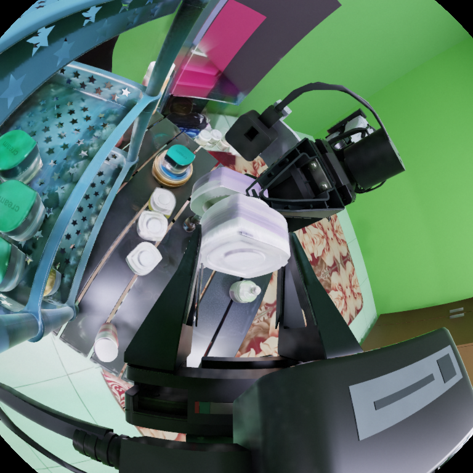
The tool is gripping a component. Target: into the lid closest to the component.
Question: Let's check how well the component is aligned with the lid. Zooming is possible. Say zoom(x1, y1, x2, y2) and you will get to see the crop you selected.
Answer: zoom(180, 160, 320, 300)
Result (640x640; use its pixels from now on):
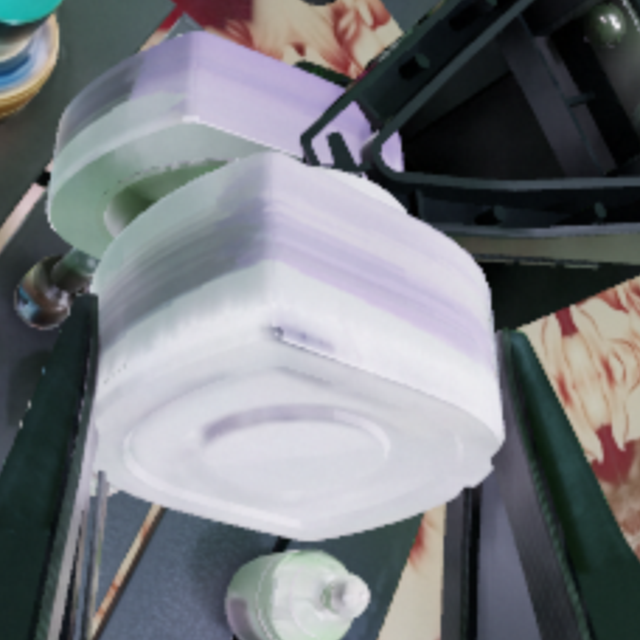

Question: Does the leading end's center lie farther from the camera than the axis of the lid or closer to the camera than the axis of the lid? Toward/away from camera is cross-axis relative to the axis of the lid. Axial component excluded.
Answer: closer

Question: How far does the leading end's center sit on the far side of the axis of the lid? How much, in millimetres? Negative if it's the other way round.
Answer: -8.3

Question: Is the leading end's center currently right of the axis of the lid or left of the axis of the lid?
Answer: right

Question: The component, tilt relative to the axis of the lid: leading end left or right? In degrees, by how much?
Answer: 0°

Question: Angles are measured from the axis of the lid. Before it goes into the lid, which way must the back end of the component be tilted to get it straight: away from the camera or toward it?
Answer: The back end must be tilted 13° away from the camera.

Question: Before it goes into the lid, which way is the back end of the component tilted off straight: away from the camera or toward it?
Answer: The back end is tilted 13° toward the camera.

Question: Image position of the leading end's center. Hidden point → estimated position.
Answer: (291, 248)

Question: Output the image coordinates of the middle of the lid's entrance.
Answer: (227, 226)

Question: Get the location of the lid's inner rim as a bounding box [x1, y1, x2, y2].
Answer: [104, 167, 350, 274]

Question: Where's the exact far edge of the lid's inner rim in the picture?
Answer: (230, 274)

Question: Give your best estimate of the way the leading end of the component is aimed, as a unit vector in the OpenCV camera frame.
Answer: [0.00, -0.86, 0.51]

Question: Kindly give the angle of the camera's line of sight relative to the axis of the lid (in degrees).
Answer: 65°

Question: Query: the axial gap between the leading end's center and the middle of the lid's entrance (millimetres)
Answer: 7.2 mm

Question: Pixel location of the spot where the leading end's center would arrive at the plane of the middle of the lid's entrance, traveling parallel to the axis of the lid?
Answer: (291, 203)

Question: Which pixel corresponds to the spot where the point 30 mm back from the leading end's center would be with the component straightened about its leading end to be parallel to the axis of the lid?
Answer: (290, 455)

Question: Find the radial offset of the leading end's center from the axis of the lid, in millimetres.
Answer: 12.7 mm
